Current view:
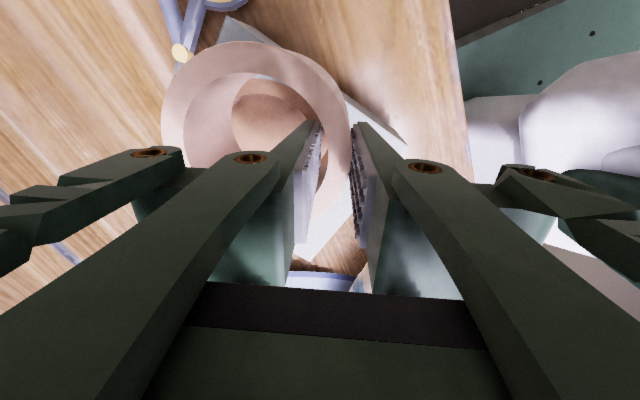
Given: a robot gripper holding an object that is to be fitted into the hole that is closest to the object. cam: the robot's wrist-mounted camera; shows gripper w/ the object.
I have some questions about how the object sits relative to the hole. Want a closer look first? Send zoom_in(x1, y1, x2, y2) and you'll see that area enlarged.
zoom_in(150, 0, 520, 370)
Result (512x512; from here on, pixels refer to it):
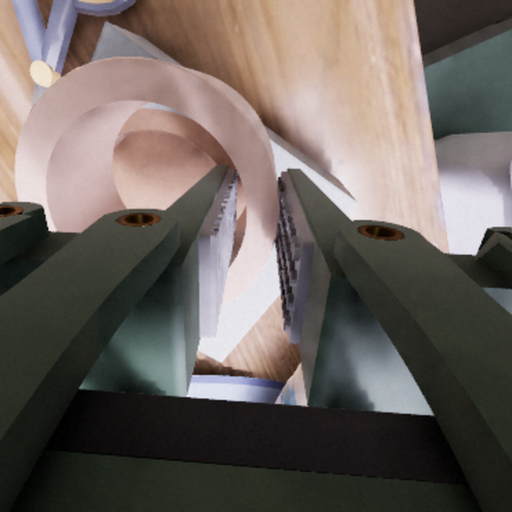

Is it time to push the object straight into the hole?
Not yet. Move the object 2.0 cm left and 2.4 cm down in the image. Then slide it straight in.

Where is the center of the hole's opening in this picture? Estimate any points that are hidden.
(157, 213)

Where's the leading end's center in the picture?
(181, 176)

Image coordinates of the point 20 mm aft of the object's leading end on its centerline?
(170, 188)

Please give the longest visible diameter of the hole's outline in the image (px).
163

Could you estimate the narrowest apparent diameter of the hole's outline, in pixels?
142

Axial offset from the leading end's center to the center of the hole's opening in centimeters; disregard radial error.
2.3 cm

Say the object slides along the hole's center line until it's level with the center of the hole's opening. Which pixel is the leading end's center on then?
(192, 166)
